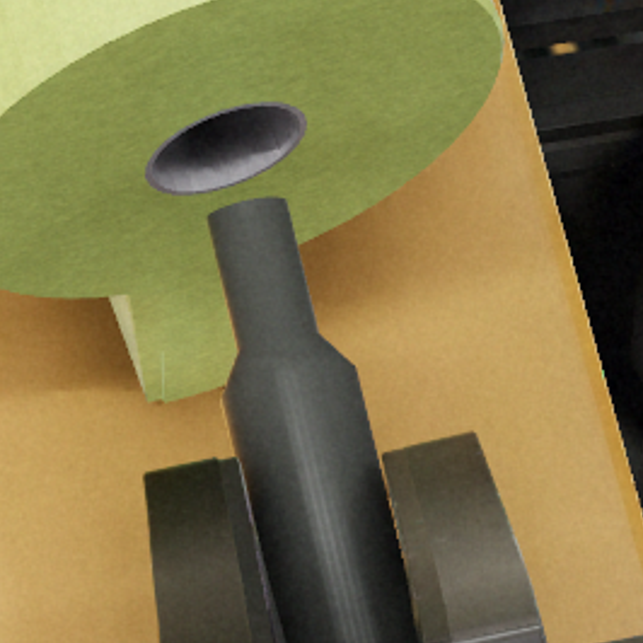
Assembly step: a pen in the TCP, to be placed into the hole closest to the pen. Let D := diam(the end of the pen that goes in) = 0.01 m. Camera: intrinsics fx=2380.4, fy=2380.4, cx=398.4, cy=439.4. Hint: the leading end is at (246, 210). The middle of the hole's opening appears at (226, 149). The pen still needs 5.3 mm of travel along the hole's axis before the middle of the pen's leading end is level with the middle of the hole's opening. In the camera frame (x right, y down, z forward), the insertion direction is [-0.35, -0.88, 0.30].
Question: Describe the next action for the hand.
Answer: Tilt the pen's rear end 8° right and 11° towards the camera, pivoting on its leading end. Shift the pen 1 mm away from the camera. Then push it straight in.
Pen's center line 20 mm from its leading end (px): (310, 478)
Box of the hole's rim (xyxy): [151, 105, 300, 191]
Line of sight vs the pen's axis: 77°
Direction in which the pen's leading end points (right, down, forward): [-0.24, -0.96, 0.12]
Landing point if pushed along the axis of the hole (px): (221, 147)
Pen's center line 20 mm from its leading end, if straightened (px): (342, 456)
